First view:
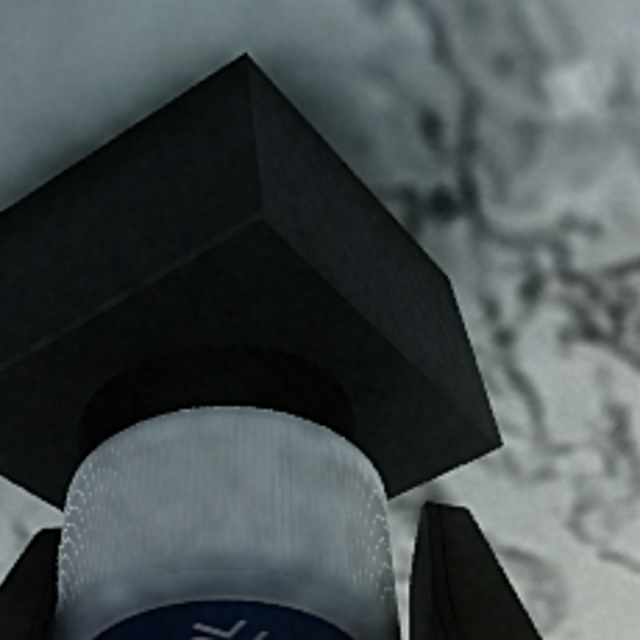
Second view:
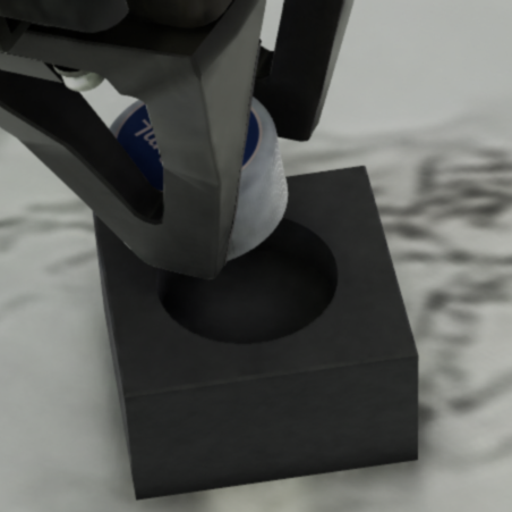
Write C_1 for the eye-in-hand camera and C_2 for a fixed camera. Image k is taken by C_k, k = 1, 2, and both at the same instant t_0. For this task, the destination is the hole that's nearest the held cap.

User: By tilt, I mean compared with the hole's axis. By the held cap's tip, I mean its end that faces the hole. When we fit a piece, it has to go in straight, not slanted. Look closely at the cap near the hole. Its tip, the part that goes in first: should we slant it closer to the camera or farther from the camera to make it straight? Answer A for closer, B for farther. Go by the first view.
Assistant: A
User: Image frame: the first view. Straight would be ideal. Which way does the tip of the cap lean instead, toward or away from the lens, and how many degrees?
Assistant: Away from the lens, 3.6°
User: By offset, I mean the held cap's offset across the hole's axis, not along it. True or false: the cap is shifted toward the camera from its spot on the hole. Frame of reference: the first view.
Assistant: True
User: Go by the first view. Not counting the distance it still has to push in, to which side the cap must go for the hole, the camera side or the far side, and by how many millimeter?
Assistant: To the far side, 8.6 mm.
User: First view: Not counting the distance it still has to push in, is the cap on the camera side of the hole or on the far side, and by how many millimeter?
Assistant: On the camera side, 8.6 mm.
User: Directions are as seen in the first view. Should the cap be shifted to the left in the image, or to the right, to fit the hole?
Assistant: It should be shifted to the left.
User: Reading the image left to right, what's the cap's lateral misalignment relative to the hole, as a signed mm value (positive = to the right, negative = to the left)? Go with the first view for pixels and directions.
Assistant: +0.6 mm
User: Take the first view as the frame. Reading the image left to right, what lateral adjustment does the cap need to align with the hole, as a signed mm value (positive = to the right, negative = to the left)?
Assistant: -0.6 mm
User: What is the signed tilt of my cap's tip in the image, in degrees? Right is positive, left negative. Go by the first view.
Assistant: 3.7°
